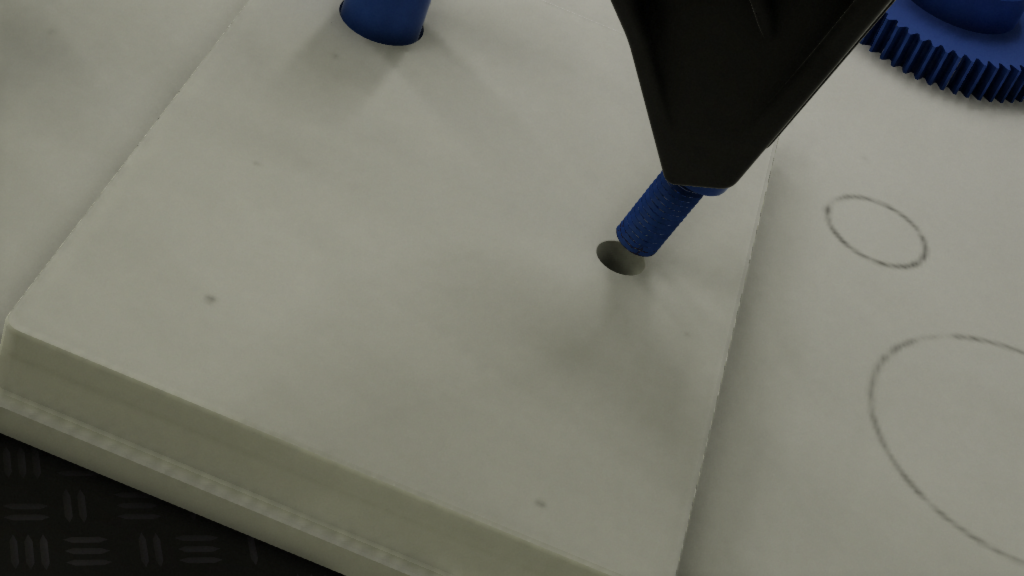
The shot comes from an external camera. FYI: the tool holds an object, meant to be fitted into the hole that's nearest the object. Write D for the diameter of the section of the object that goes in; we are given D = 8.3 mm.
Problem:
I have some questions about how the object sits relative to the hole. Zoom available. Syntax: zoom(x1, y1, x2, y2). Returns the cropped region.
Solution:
zoom(570, 150, 760, 340)
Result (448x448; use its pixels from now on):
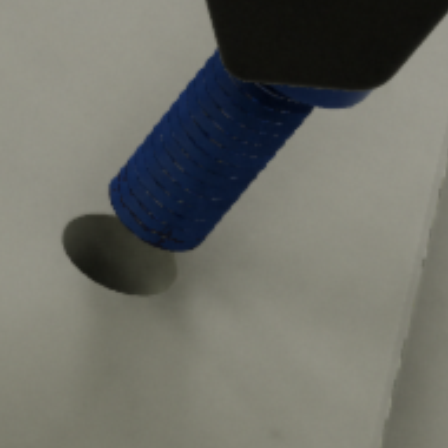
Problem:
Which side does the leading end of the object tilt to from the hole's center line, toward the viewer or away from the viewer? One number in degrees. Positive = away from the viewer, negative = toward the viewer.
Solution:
4
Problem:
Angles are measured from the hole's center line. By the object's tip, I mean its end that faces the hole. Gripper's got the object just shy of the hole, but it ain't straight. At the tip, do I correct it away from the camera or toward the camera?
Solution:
Toward
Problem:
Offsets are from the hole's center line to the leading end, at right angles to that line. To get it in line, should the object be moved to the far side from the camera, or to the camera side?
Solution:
To the camera side, 1 mm.
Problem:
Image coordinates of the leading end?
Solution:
[156, 211]
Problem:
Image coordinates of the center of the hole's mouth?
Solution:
[120, 253]
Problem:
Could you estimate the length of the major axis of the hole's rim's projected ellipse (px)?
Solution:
120
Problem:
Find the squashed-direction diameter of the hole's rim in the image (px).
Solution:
69
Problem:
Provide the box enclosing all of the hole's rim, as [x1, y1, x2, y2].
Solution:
[64, 214, 176, 293]
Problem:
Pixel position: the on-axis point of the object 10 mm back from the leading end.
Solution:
[224, 128]
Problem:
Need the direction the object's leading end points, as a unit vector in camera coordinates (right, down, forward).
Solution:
[-0.46, 0.59, 0.66]
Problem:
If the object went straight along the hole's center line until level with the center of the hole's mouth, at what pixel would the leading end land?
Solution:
[138, 250]
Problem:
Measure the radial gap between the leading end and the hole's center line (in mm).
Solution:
2
